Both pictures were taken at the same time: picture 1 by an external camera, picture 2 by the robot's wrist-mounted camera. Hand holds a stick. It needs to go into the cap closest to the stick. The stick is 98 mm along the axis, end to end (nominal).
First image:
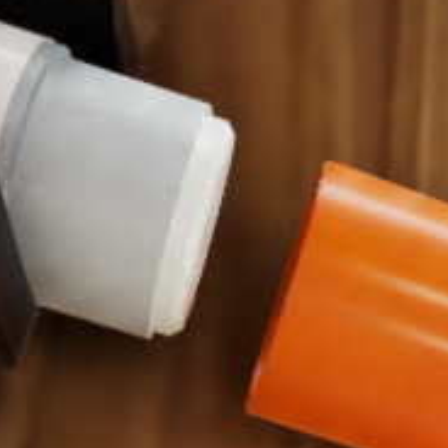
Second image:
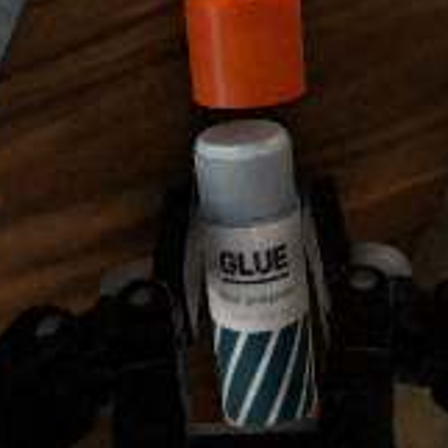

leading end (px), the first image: [209, 235]
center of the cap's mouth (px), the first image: [284, 289]
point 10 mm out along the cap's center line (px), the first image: [193, 258]
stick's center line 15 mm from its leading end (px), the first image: [69, 190]
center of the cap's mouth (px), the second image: [249, 93]
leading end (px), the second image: [240, 131]
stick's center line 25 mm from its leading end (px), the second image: [250, 223]
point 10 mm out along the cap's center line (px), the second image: [253, 133]
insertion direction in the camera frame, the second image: [-0.09, -0.95, -0.31]
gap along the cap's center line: 9.2 mm
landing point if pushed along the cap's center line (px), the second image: [237, 95]
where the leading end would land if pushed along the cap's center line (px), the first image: [292, 263]

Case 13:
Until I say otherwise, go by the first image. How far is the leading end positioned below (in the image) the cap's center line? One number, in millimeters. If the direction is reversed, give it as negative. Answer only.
-2.8

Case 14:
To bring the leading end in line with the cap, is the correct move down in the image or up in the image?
down

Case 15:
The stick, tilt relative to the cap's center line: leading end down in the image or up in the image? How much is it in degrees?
1.4° up

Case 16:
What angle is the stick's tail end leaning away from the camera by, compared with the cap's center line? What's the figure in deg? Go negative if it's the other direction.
0.4

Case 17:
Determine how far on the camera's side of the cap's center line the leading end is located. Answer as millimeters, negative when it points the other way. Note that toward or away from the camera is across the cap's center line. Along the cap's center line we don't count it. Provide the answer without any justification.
-1.5

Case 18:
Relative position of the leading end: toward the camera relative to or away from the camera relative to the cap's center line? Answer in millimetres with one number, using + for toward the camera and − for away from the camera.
-1.5

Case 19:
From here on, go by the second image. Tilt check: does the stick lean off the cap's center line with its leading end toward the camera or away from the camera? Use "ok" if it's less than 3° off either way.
ok

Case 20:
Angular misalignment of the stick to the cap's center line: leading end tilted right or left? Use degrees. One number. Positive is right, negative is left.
-0.9

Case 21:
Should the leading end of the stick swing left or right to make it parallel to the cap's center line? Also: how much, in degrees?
0.9° right

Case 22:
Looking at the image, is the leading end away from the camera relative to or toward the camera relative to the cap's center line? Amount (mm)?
0.6 mm toward
